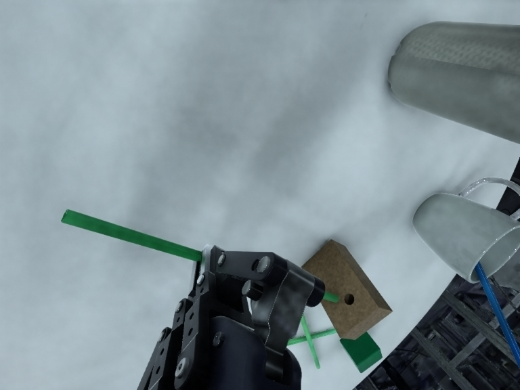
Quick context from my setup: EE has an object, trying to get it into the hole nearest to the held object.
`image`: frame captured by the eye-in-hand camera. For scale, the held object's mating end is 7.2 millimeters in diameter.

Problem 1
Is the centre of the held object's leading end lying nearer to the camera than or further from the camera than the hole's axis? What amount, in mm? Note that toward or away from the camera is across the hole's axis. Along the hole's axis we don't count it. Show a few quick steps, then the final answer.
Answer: Leading end at (335, 298), hole at (349, 299)
Gap along the axis ≈ 9.9 mm
Pushed straight in, it lands at (340, 300)
Its miss has a component of 8.2 px further from the camera
Scale that way ≈ 0.88 px/mm
Offset = 8.2 / 0.88 = 9.3 mm
=> 9.3 mm further

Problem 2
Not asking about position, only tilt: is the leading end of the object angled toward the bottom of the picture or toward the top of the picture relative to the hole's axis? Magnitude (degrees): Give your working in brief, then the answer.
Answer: Leading end at (335, 298)
50 mm back along its center line: (306, 289)
If it were straight, that would be at (306, 290)
The difference has a component of 1.0 px toward the top of the picture
At about 1.12 px/mm, that's 1.0 / 1.12 = 0.9 mm
Its back end leans asin(0.9 / 50) = 1° that way, so its leading end points toward the bottom of the picture
=> 1° down

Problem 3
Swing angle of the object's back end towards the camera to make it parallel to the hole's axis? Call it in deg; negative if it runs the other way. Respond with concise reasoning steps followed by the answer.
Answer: If it were straight, the object would be seen about 32° from end-on
It's seen about 32° from end-on
Its back end leans 32 - 32 = 0°
=> 0
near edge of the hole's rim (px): (354, 300)
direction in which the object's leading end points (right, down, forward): [0.70, 0.38, 0.60]
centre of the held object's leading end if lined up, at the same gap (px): (344, 297)
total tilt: 1°
